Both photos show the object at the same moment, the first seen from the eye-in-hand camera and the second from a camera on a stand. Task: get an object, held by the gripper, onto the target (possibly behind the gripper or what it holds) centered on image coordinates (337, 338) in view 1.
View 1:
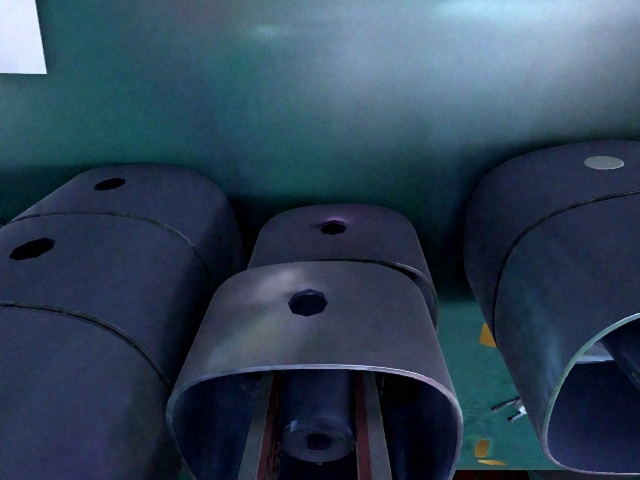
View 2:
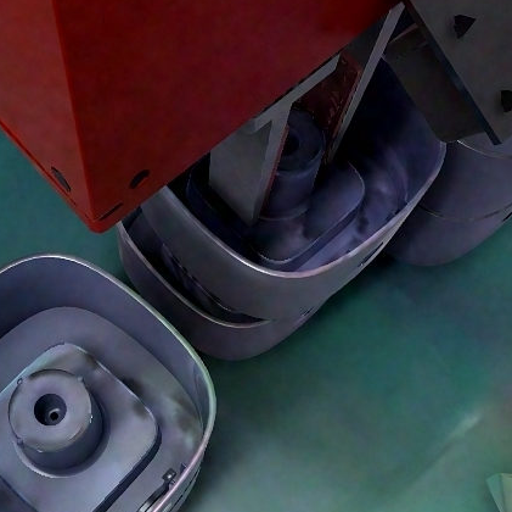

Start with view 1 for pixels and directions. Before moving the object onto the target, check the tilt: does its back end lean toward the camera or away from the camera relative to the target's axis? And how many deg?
2° toward

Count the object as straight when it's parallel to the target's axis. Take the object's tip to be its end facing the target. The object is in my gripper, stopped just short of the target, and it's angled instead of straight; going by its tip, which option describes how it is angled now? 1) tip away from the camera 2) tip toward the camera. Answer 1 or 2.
1

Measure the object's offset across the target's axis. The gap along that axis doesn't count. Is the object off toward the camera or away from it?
toward

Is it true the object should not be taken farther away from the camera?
No
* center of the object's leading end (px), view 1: (320, 345)
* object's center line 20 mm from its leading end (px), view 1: (318, 390)
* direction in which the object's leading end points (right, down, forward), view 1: [0.03, -0.53, 0.84]
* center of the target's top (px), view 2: (240, 205)
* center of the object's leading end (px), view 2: (268, 195)
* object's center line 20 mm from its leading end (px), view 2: (277, 167)
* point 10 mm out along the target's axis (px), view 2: (243, 192)
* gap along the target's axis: 8 mm
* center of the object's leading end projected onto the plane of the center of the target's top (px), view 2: (265, 206)
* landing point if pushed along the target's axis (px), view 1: (321, 328)
